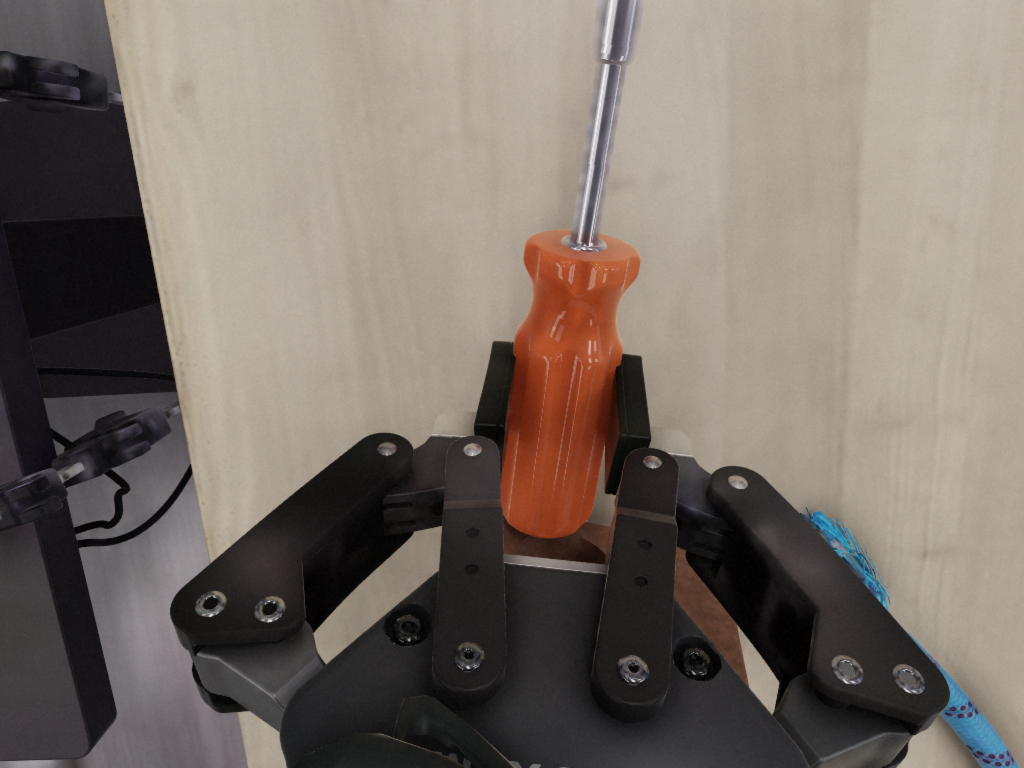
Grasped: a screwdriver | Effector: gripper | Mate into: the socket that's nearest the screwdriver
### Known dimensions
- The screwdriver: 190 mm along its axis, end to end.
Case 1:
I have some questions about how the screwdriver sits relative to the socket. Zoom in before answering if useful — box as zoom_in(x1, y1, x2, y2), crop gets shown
zoom_in(350, 180, 930, 760)
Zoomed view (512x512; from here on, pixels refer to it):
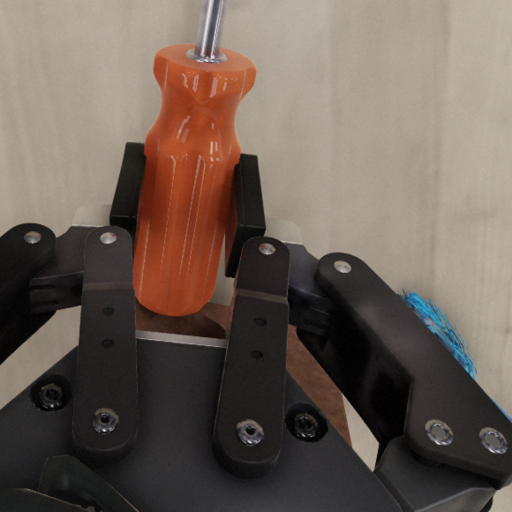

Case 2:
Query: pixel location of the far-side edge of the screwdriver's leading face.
(177, 275)

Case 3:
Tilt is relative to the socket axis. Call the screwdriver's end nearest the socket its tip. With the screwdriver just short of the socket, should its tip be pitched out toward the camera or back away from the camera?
Back away from the camera

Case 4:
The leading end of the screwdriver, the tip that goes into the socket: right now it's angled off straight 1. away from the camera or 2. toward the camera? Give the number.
2

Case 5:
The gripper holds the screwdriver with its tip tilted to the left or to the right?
The tip is tilted to the right.

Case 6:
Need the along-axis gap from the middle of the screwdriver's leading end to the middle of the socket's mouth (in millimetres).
3.9

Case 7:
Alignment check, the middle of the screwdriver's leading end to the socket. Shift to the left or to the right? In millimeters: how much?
11.9 mm right

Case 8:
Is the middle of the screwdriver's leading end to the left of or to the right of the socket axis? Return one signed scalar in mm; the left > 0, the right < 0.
11.9

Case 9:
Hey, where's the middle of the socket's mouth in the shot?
(188, 351)

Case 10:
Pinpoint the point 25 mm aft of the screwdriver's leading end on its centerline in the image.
(178, 235)

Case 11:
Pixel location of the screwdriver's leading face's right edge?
(204, 304)

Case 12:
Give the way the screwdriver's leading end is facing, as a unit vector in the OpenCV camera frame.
[-0.10, 0.88, 0.46]

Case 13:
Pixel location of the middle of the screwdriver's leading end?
(169, 295)

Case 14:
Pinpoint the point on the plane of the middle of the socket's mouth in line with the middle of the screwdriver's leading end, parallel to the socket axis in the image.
(167, 303)

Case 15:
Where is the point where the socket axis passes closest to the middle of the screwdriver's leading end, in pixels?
(191, 343)

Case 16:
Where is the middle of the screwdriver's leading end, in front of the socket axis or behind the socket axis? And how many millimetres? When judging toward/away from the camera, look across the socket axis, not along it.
17.0 mm behind

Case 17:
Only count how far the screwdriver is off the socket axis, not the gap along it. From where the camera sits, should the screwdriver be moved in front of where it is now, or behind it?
in front
